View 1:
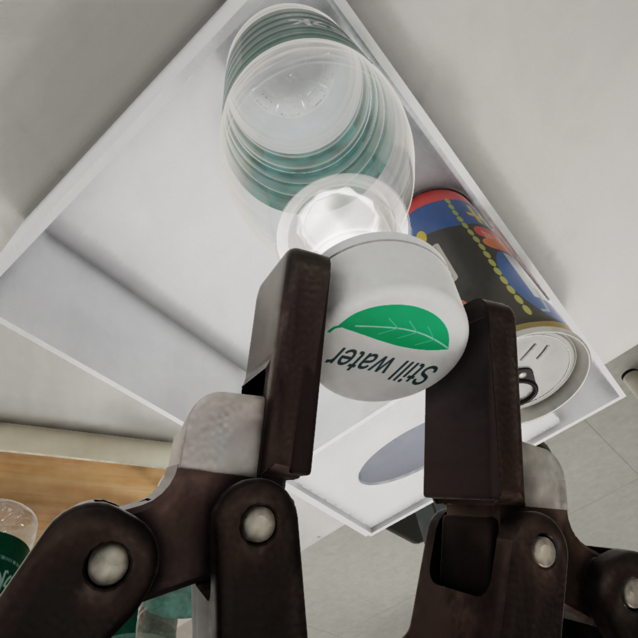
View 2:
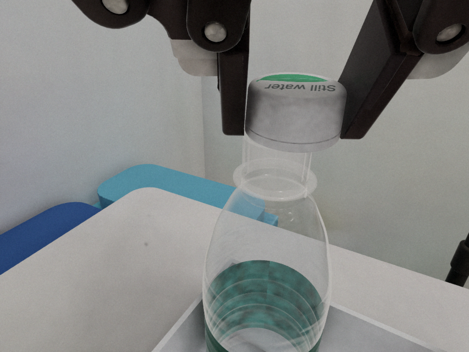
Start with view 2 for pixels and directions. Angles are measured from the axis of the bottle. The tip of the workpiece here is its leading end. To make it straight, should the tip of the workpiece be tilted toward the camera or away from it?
The tip should be tilted 4° toward the camera.
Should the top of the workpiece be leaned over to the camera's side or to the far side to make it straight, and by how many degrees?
To the far side, 4 degrees.
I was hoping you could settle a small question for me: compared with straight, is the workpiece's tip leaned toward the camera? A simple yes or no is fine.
No
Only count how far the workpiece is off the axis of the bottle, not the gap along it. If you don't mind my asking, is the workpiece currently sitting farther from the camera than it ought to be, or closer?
closer
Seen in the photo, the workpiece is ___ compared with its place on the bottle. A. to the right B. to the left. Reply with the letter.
A
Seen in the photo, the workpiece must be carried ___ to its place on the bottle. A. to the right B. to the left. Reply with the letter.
B
